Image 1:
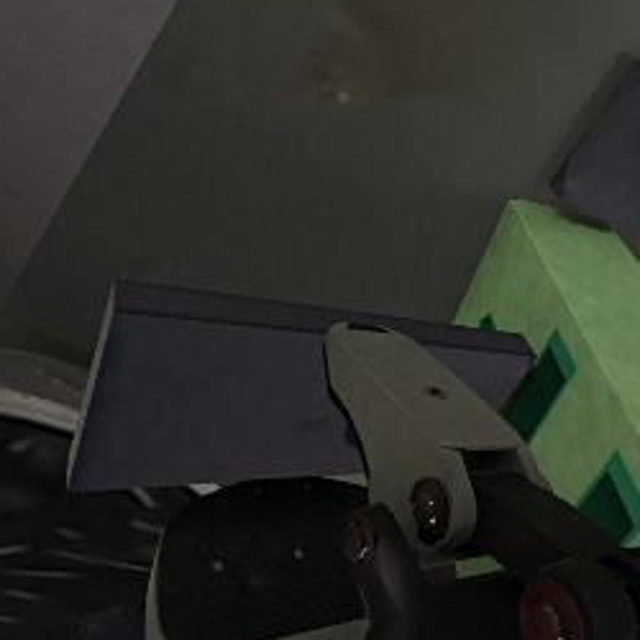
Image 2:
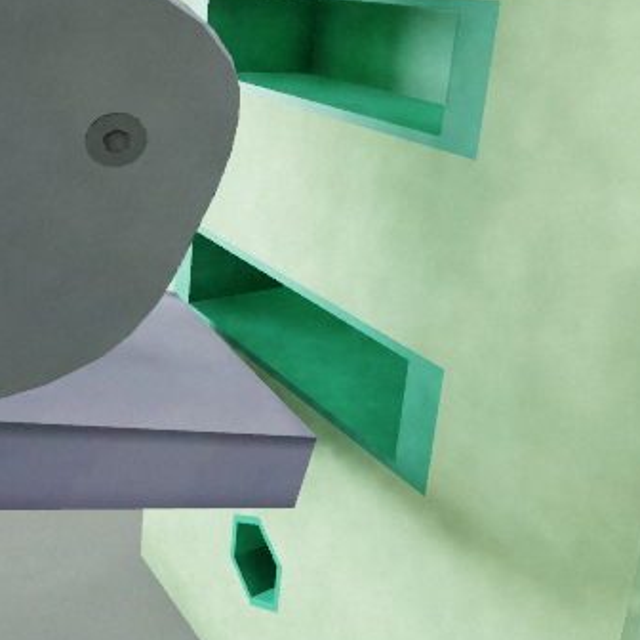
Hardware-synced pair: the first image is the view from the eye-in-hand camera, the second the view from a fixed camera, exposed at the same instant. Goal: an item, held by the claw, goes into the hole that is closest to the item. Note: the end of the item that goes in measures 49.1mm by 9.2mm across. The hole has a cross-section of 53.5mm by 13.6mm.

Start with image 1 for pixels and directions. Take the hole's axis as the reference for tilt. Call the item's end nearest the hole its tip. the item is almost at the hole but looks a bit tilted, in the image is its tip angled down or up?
its tip is angled up.
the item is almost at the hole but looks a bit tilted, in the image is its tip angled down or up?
its tip is angled up.
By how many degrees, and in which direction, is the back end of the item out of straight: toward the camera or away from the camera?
15°, toward the camera
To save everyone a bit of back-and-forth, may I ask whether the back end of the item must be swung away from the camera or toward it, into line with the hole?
Away
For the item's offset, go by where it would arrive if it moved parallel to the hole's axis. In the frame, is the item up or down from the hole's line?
It's up from the line in the frame.
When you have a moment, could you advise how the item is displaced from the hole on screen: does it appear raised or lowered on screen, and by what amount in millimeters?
Raised, 6 mm
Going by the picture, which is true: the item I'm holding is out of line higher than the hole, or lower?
higher
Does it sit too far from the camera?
Yes.
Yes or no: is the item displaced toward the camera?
No
